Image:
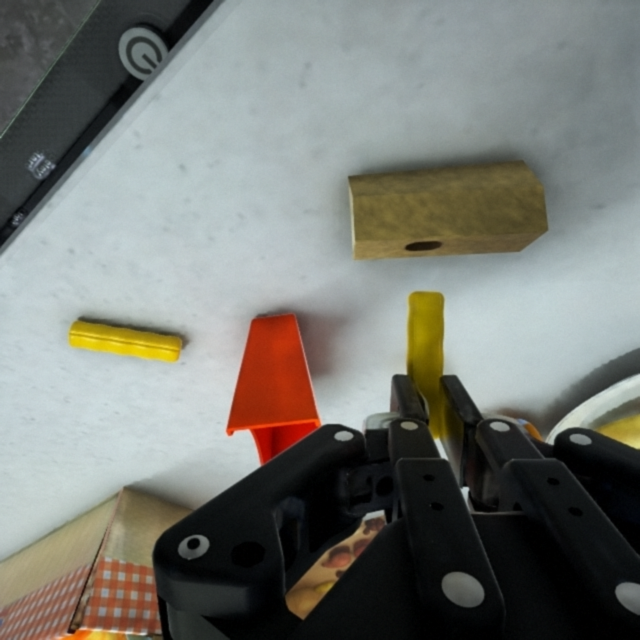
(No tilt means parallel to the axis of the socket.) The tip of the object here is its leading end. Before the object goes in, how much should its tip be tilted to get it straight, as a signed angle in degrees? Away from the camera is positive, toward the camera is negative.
+6°
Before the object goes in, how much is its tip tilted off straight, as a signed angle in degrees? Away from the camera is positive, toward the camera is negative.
-6°
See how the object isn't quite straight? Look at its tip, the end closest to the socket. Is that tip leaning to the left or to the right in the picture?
Right
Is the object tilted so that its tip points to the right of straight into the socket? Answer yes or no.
yes
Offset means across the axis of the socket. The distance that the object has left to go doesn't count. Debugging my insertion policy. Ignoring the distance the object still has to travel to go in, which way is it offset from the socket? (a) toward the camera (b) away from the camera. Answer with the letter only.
a
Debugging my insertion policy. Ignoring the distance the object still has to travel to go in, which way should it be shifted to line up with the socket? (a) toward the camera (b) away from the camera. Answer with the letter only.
b
